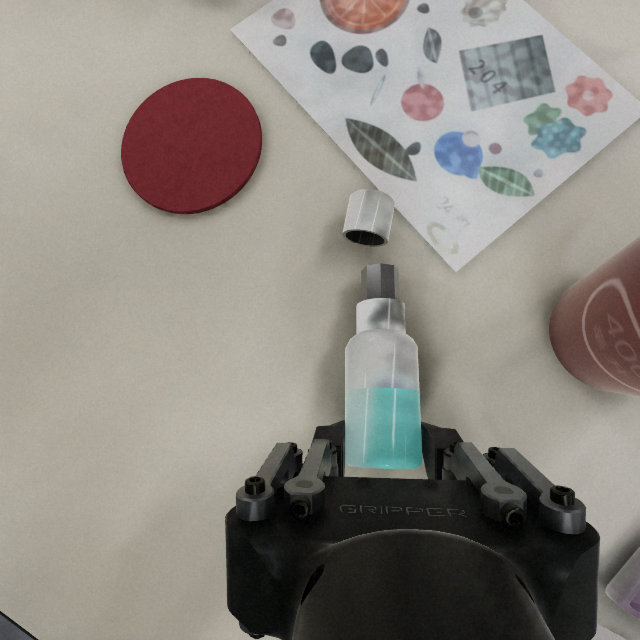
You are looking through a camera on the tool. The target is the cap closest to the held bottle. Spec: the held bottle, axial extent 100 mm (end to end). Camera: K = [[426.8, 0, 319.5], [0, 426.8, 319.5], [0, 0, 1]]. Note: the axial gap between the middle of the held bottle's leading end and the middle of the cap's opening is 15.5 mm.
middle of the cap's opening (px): (364, 238)
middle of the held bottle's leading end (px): (379, 270)
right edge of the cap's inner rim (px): (384, 241)
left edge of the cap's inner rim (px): (345, 235)
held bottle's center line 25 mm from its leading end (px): (380, 315)
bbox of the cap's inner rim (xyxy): [345, 230, 384, 245]
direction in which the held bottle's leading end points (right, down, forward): [0.02, -0.96, 0.27]
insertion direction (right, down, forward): [0.20, -0.97, 0.13]
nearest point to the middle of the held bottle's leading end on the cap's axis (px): (359, 265)
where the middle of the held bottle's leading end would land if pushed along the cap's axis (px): (384, 243)
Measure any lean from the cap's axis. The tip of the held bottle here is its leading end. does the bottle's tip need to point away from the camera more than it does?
no
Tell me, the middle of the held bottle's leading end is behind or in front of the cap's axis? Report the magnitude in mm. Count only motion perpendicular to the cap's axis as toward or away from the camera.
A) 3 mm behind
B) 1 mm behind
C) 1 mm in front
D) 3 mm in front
A
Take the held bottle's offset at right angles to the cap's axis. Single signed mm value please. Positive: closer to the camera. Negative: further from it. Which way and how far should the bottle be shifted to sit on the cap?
3
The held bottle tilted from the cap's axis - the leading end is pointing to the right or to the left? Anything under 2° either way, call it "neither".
left
